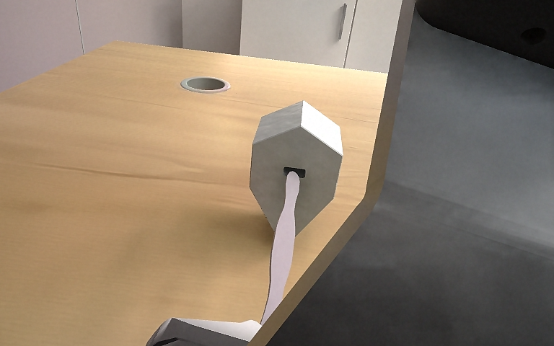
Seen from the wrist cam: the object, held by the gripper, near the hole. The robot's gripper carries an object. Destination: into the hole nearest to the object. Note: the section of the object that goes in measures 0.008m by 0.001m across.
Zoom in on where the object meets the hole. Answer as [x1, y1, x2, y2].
[240, 130, 340, 230]
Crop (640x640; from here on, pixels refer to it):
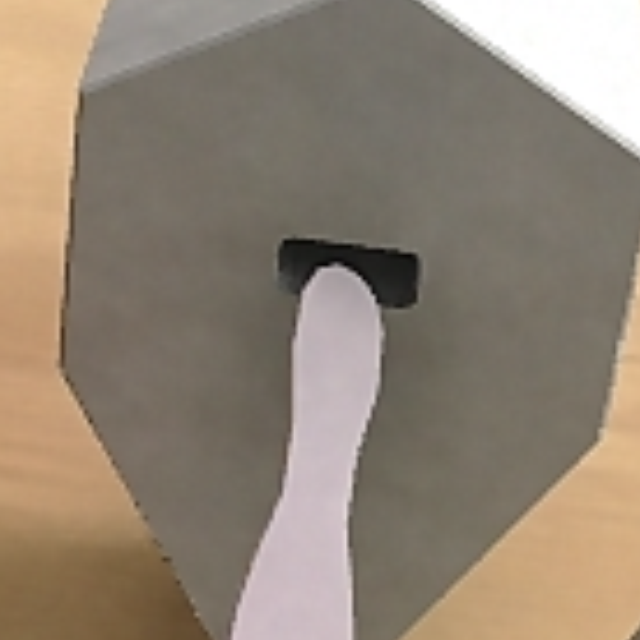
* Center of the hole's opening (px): [348, 273]
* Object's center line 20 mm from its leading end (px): [328, 403]
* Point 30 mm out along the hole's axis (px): [327, 464]
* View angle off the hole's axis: 30°
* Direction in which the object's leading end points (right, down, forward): [0.12, -0.52, 0.84]
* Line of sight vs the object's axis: 32°
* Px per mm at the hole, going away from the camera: 9.7
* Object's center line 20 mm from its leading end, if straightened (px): [335, 399]
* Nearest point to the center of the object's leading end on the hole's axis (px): [344, 310]
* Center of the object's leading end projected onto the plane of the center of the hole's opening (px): [352, 235]
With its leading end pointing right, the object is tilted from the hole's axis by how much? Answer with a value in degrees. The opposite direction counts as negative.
+1
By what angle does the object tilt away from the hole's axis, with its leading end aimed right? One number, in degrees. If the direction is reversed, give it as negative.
+1
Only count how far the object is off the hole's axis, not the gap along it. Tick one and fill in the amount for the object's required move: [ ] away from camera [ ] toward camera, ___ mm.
Away from camera, 3.8 mm
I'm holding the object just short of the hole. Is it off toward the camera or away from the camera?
It's off toward the camera.
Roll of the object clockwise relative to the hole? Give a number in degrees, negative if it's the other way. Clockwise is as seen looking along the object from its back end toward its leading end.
+23
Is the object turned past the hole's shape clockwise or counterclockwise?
clockwise
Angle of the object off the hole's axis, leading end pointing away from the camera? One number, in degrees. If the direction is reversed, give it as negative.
-2
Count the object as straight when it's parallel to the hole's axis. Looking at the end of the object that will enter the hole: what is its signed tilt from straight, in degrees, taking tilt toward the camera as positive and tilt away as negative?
2°
